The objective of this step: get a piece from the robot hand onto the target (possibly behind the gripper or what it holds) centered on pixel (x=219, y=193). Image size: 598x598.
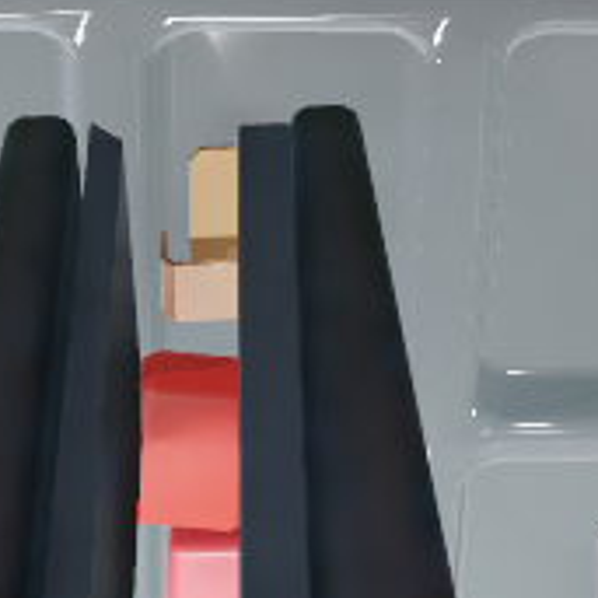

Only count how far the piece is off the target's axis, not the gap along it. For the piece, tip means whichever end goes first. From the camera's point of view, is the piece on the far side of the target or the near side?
The near side
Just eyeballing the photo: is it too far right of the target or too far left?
It's too far left.
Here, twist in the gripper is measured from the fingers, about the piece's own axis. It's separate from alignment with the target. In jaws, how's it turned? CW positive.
+9.9°
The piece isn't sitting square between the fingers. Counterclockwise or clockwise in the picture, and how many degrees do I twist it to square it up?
Counterclockwise, 9.9°
